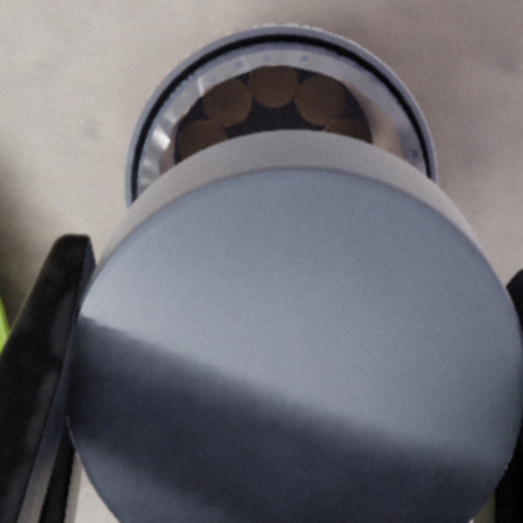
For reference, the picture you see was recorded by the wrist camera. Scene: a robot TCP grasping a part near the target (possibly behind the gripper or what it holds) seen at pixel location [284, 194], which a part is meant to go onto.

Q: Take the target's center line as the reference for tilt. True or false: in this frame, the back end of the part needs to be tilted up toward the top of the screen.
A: True
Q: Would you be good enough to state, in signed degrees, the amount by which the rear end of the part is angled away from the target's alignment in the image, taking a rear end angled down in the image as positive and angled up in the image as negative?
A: +9.8°
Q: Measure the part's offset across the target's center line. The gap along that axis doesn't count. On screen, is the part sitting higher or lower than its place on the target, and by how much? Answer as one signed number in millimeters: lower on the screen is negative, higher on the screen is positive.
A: -14 mm
